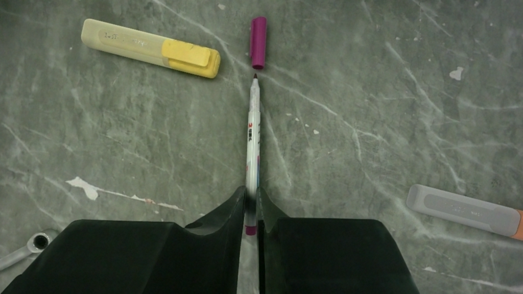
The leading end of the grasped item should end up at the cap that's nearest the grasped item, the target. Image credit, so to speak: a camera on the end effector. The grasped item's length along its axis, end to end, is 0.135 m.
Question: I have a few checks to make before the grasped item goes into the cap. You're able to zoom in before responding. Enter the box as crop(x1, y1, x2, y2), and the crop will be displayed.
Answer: crop(220, 20, 320, 120)
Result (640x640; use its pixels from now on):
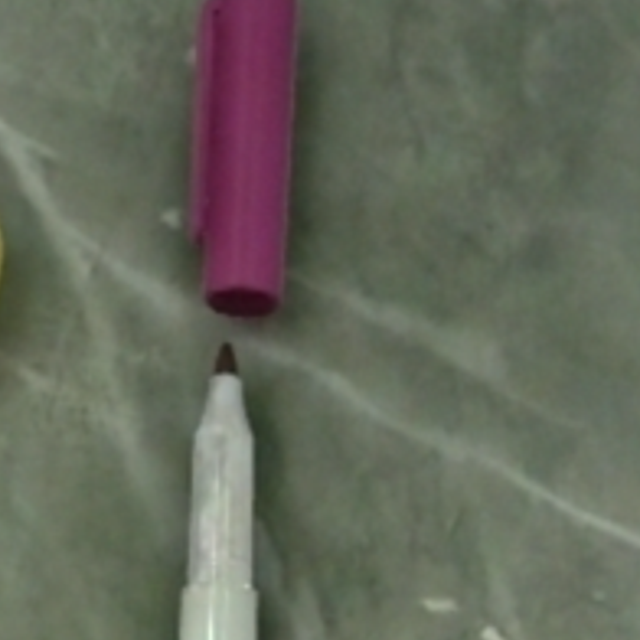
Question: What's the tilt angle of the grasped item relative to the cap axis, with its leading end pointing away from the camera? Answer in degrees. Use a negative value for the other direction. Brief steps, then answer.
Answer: If it were straight, the grasped item would be seen about 69° from end-on
It's seen about 62° from end-on
Its back end leans 69 - 62 = 7° closer to the camera, so its leading end points farther from the camera
Answer: 7
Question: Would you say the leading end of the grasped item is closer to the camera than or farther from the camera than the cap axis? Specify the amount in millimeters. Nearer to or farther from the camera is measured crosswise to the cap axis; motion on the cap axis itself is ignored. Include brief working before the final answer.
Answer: Leading end at (226, 342), cap at (242, 303)
Gap along the axis ≈ 6.3 mm
Pushed straight in, it lands at (228, 296)
Its miss has a component of 6.2 px closer to the camera
Scale that way ≈ 3.12 px/mm
Offset = 6.2 / 3.12 = 2.0 mm
Answer: Closer, 2.0 mm
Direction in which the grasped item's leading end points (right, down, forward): [0.02, -1.00, 0.09]
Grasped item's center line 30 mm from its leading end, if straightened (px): (217, 562)
